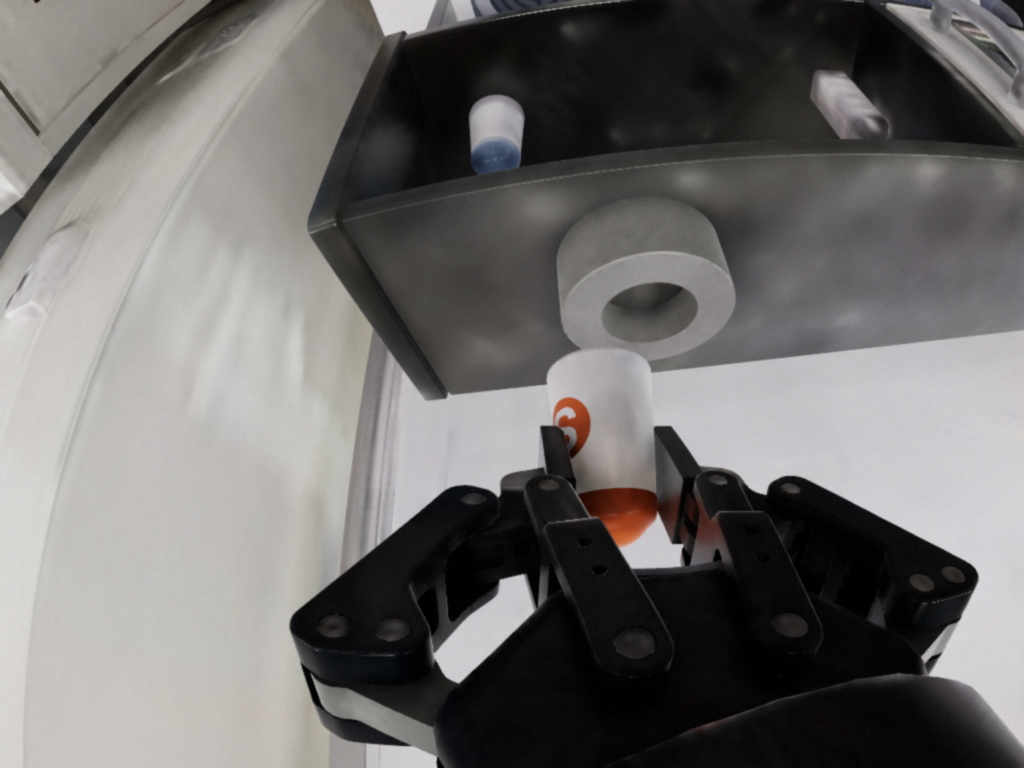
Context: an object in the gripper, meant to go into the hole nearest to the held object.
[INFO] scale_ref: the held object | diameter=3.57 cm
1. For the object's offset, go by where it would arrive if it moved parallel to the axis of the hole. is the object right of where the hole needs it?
no
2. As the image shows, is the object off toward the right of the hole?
No
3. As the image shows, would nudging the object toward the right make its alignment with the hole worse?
No
